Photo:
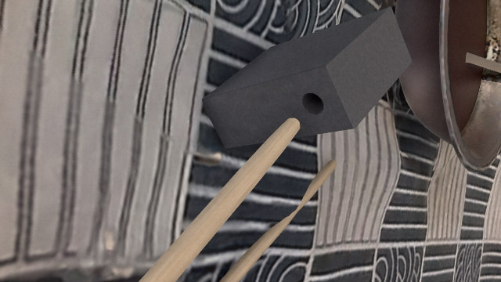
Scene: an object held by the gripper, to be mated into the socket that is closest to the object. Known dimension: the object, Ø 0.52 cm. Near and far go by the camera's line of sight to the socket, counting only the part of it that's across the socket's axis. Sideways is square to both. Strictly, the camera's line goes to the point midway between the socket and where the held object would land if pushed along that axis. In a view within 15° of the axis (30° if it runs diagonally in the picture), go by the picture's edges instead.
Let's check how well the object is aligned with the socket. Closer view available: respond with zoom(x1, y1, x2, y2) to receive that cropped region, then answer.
zoom(260, 80, 360, 180)
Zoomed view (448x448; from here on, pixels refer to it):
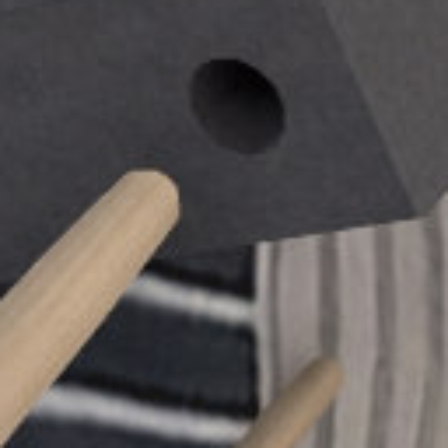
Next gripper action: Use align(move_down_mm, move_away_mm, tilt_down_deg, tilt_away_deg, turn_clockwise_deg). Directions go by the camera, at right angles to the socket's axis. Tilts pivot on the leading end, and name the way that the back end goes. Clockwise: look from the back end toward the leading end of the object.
align(-0.3, -0.5, -3, 0, 0)
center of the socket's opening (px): (236, 106)
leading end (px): (157, 190)
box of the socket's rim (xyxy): [189, 58, 284, 154]
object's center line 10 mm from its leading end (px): (71, 289)
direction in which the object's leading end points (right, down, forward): [0.52, -0.56, 0.64]
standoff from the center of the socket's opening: 9.2 mm
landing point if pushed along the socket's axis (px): (235, 114)
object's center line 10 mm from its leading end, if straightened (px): (63, 281)
